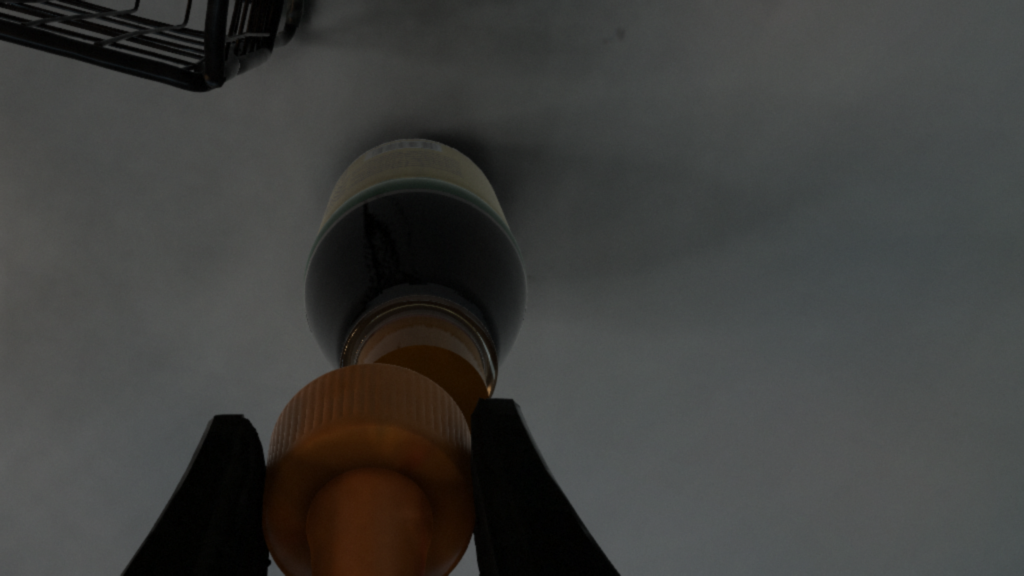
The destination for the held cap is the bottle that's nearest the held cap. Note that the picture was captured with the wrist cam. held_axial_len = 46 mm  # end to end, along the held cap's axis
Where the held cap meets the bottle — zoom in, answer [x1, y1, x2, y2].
[120, 136, 560, 576]
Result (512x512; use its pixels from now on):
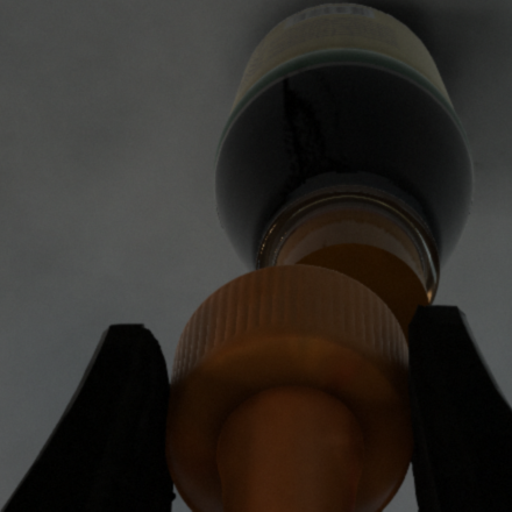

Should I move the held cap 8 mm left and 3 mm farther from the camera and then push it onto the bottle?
Not yet. That move goes the wrong way. Move the held cap 8 mm right and 3 mm farther from the camera. Then push it straight on.

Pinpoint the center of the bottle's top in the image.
[350, 318]

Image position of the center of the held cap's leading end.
[293, 370]

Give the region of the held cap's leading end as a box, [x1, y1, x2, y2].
[174, 262, 408, 471]

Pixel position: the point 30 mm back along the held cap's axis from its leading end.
[289, 497]

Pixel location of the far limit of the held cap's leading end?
[292, 471]

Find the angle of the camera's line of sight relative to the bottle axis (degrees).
25 deg

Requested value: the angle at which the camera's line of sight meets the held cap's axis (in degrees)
27 deg

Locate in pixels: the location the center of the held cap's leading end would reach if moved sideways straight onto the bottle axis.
[352, 390]

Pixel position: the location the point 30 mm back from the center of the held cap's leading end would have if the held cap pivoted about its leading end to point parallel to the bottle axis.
[284, 496]

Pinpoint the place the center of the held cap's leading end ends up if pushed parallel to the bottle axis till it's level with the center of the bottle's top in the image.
[298, 300]
